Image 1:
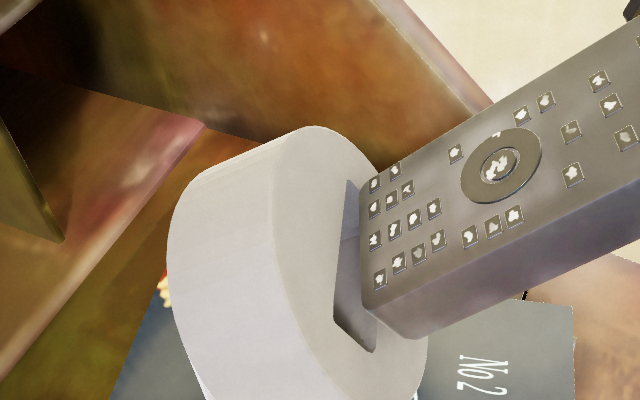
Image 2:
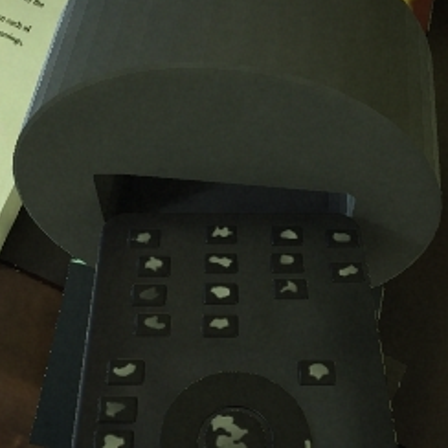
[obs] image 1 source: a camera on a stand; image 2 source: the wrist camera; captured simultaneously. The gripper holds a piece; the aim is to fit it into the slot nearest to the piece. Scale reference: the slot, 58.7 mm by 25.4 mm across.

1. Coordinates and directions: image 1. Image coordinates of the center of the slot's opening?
(360, 263)
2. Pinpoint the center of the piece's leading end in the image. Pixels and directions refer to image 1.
(379, 262)
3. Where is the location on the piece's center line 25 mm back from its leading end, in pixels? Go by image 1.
(440, 229)
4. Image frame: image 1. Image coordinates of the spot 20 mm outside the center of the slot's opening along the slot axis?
(413, 246)
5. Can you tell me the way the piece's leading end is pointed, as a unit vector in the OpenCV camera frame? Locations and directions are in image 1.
[-0.75, 0.46, 0.47]
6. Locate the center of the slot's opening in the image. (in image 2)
(223, 214)
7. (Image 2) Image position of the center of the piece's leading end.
(230, 241)
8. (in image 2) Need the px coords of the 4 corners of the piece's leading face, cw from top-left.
(112, 210), (350, 210), (338, 270), (121, 270)
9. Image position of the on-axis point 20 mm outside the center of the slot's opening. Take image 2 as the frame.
(212, 290)
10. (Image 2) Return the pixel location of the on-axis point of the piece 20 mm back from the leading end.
(231, 313)
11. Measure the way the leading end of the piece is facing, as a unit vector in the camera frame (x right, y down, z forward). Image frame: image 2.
[-0.01, -0.73, 0.68]
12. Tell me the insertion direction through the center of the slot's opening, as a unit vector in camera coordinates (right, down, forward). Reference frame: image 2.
[0.11, -0.81, 0.58]
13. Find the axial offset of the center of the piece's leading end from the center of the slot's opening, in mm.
4.2 mm
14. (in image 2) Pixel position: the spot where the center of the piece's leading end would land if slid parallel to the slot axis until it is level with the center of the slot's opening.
(232, 226)
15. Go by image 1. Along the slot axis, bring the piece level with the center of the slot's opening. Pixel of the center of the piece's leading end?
(368, 265)
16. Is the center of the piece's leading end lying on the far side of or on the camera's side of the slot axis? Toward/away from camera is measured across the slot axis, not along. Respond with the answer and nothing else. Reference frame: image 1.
far side
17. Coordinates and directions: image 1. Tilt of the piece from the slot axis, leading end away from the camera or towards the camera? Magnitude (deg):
away, 1°
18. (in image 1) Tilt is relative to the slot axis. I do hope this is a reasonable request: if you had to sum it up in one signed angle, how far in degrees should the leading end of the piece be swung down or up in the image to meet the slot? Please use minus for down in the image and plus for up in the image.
+10°
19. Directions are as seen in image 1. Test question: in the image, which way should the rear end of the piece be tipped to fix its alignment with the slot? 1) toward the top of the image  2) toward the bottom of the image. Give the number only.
2
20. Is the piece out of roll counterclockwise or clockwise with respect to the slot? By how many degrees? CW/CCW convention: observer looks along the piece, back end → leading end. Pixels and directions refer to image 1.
0°
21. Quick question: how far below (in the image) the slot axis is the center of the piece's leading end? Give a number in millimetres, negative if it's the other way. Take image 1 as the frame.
1.6
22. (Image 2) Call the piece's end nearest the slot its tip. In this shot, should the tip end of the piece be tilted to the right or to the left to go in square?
It should be tilted to the right.
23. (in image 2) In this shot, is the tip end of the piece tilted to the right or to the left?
It's tilted to the left.
